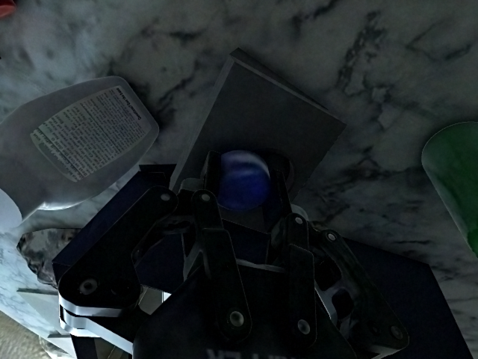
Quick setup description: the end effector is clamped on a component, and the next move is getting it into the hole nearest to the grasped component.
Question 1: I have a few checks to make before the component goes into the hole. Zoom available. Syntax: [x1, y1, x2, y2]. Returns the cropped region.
[120, 80, 320, 280]
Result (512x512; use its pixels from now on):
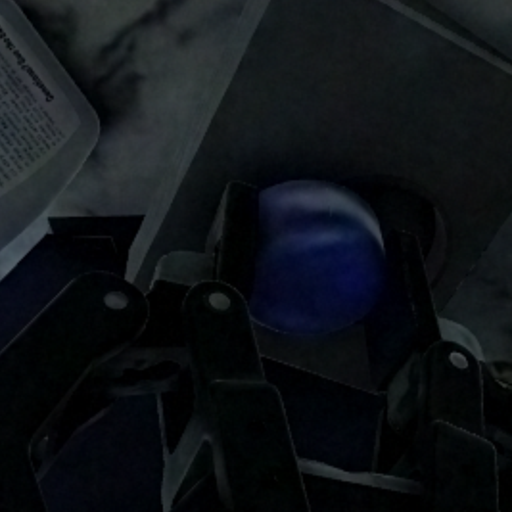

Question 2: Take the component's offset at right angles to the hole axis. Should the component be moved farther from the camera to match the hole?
Yes
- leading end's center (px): (305, 240)

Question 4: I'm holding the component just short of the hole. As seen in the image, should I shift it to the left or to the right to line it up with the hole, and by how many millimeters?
To the right, 14.4 mm

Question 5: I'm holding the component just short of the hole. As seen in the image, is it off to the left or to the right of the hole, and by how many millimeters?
To the left, 14.4 mm

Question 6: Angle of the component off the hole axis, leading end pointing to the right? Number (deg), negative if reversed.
9.0

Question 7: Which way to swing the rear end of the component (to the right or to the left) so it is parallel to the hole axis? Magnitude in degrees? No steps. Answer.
right, 9.0°
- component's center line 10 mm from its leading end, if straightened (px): (310, 260)
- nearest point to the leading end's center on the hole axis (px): (372, 266)
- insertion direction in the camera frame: [-0.13, -0.51, 0.85]

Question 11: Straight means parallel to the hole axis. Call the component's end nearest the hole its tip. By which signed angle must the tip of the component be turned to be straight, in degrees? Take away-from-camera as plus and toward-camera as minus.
+8.7°
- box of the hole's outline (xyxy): [287, 181, 446, 319]
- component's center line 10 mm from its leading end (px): (305, 266)
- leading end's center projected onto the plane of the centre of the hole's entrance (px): (301, 227)
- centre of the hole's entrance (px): (367, 254)
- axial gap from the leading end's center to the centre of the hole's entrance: 6.7 mm
